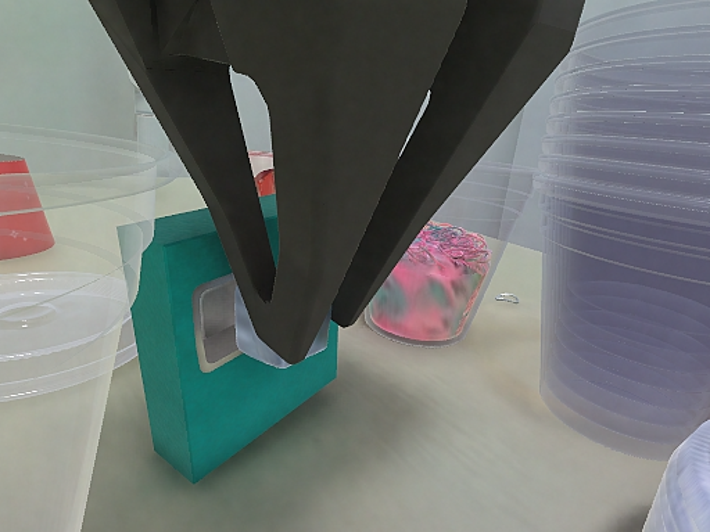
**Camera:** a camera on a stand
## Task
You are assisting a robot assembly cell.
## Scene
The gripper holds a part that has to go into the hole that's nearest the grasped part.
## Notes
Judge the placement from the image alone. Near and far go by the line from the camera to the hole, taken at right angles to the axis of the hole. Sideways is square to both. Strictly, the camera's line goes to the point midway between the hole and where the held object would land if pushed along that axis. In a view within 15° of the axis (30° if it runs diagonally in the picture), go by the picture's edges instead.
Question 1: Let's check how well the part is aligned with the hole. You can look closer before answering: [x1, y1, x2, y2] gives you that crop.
[160, 240, 340, 420]
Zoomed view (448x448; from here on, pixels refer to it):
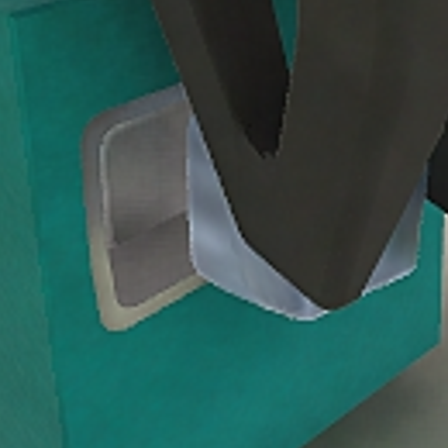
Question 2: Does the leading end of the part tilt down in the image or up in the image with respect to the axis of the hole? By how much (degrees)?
down, 2 degrees
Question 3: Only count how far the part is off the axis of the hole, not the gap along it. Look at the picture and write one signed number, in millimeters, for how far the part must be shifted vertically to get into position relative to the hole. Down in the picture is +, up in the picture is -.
+4.2 mm
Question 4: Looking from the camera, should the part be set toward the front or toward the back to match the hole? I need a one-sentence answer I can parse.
It should be set toward the front.
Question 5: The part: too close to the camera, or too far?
Too far
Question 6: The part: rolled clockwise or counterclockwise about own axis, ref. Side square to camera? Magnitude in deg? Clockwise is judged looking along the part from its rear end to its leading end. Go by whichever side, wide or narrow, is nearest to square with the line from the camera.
counterclockwise, 29 degrees
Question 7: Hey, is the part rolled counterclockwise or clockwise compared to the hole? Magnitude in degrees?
clockwise, 8 degrees
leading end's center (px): [250, 171]
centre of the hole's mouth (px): [192, 189]
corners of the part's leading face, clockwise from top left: [180, 107], [316, 78], [310, 225], [178, 273]
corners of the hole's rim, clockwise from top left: [95, 132], [264, 69], [270, 234], [114, 317]
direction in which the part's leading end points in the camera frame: [-0.79, -0.21, 0.58]
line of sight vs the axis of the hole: 46 degrees
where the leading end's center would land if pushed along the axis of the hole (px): [234, 164]
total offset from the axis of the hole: 5.8 mm
